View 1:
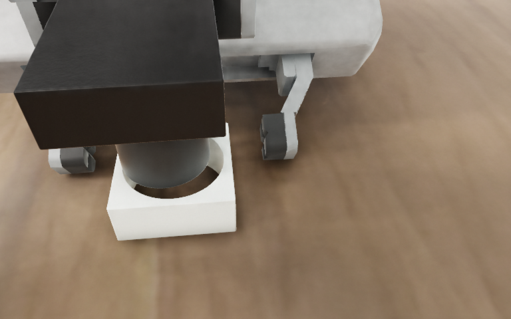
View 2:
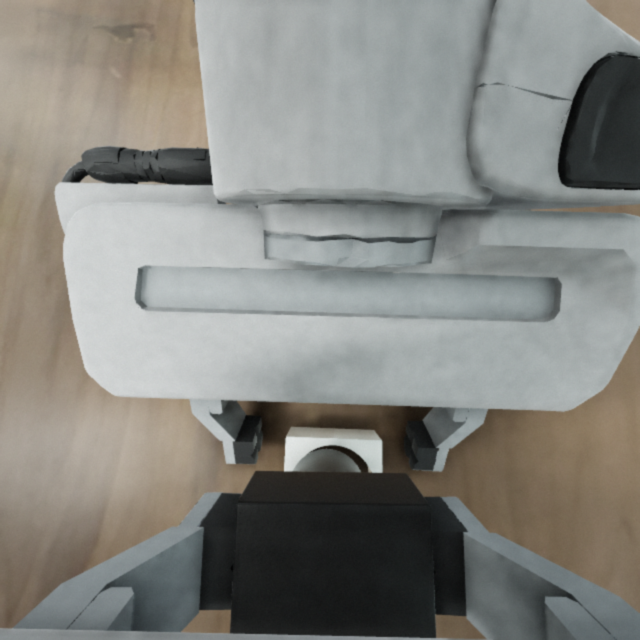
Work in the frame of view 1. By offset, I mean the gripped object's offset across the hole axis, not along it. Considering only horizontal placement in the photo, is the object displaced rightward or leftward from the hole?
It's displaced leftward.
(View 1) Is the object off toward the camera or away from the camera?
away from the camera
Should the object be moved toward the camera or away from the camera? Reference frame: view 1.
toward the camera
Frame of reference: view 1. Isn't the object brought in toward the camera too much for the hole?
No
